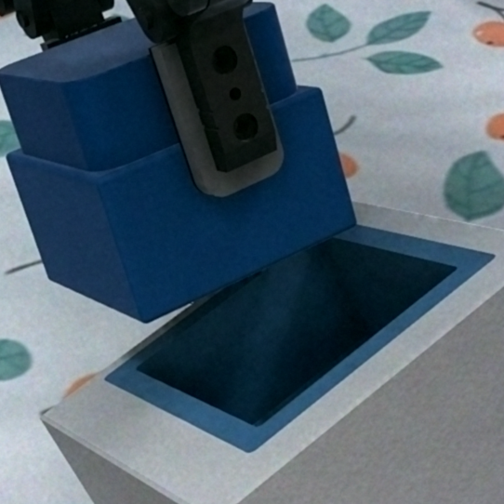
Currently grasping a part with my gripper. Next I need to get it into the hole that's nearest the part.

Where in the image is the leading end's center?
[198, 254]
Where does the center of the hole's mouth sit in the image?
[289, 320]
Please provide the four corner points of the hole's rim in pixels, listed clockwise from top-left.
[134, 369], [315, 232], [459, 267], [258, 428]
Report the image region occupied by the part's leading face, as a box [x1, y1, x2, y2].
[47, 196, 360, 326]
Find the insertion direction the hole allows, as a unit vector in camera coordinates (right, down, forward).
[0.42, 0.80, 0.43]
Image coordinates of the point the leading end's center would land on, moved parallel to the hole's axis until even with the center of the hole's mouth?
[224, 304]
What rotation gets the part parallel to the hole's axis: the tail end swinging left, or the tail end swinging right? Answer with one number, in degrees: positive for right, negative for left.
-11
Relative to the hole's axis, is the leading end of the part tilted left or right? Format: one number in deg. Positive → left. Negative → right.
11
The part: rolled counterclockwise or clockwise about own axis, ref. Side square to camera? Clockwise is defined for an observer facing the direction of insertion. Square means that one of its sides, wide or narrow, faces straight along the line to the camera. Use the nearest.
Counterclockwise
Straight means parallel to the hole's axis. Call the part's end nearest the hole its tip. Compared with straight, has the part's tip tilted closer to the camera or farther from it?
Closer to the camera.
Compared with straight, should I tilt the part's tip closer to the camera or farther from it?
Farther from the camera.
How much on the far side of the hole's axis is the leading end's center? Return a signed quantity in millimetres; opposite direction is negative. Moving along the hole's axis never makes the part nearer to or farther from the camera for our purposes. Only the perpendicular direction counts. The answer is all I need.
27.6
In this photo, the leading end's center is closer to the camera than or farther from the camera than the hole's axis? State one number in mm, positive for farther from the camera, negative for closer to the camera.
27.6
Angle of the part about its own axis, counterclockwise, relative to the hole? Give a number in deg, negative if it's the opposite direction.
-1
